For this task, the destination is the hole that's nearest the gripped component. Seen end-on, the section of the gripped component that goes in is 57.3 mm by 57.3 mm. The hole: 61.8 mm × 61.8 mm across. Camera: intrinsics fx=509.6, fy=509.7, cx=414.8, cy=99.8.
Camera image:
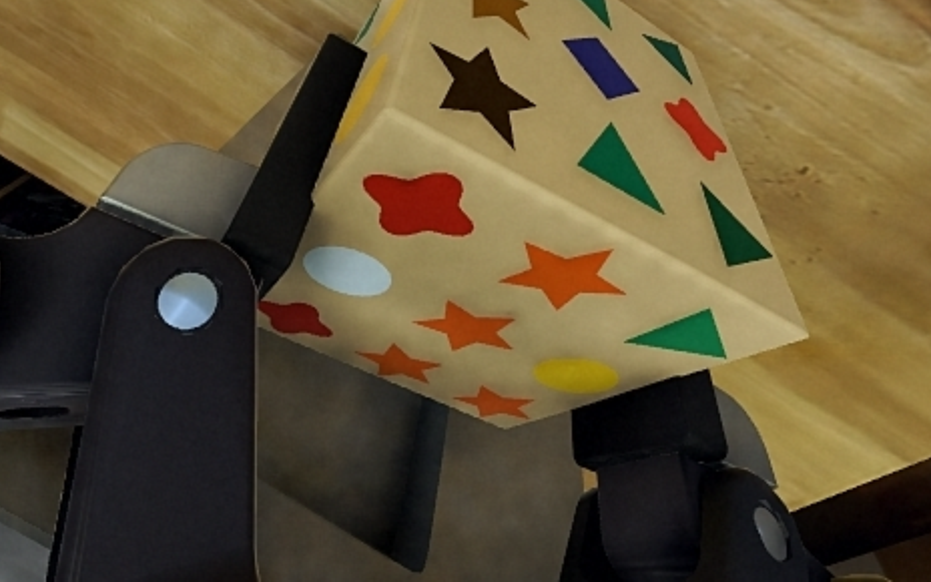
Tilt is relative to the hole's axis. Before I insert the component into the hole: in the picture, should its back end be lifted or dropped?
Lifted
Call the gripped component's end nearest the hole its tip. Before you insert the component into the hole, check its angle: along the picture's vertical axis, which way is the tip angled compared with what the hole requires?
Up
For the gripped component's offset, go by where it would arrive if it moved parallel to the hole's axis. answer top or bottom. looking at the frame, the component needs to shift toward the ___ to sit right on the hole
bottom
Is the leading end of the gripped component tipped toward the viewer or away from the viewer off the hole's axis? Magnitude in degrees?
away, 12 deg
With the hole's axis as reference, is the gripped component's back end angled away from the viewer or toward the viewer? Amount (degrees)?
toward, 12 deg
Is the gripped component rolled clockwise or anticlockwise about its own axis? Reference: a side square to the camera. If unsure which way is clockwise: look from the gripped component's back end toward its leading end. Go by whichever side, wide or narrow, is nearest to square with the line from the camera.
anticlockwise
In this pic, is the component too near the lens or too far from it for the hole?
Too far
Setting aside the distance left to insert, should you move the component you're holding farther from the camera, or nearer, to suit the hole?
Nearer
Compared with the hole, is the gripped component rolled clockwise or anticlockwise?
anticlockwise
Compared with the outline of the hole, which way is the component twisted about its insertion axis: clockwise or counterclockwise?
It's twisted counterclockwise.
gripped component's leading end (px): (402, 237)
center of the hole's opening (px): (333, 322)
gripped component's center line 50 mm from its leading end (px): (564, 98)
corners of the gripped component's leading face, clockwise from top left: (324, 88), (512, 191), (504, 432), (217, 314)
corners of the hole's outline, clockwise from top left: (275, 158), (465, 290), (425, 580), (94, 380)
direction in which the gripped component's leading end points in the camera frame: [-0.50, 0.59, 0.63]
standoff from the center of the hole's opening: 19.0 mm
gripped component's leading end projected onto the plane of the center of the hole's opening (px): (355, 283)
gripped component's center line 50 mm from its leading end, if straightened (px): (569, 71)
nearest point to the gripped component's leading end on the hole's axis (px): (383, 275)
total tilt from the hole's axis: 12 deg
